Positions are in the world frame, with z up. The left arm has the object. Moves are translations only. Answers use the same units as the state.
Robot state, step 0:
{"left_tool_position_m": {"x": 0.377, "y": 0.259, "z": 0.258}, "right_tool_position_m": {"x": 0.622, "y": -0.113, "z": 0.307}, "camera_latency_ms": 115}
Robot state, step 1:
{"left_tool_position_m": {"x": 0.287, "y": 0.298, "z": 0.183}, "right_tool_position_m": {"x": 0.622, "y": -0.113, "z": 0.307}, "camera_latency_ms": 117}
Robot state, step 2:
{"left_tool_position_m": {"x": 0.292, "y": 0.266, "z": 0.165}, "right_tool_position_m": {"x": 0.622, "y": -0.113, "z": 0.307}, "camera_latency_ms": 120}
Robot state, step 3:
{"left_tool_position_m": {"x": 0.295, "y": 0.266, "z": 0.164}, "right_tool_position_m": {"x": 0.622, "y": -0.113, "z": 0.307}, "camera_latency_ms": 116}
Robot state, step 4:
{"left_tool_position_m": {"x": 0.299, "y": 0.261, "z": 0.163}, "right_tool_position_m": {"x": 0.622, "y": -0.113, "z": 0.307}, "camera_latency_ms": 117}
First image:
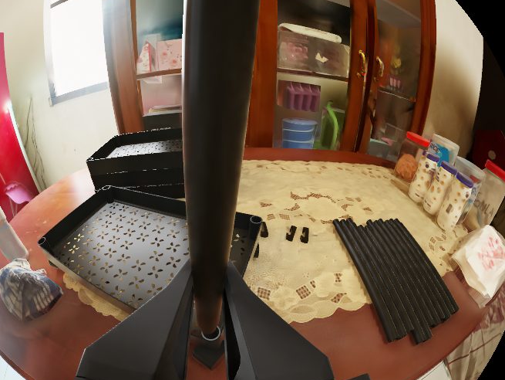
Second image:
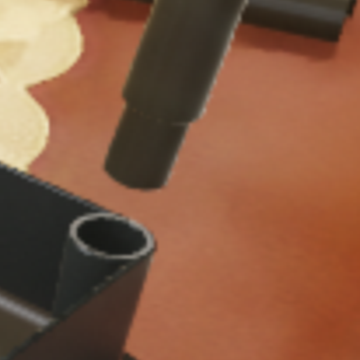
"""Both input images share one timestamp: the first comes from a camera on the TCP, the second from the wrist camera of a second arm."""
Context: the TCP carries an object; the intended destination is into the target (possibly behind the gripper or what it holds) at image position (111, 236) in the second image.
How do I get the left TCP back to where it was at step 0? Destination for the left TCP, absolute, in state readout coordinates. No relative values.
{"x": 0.377, "y": 0.259, "z": 0.258}
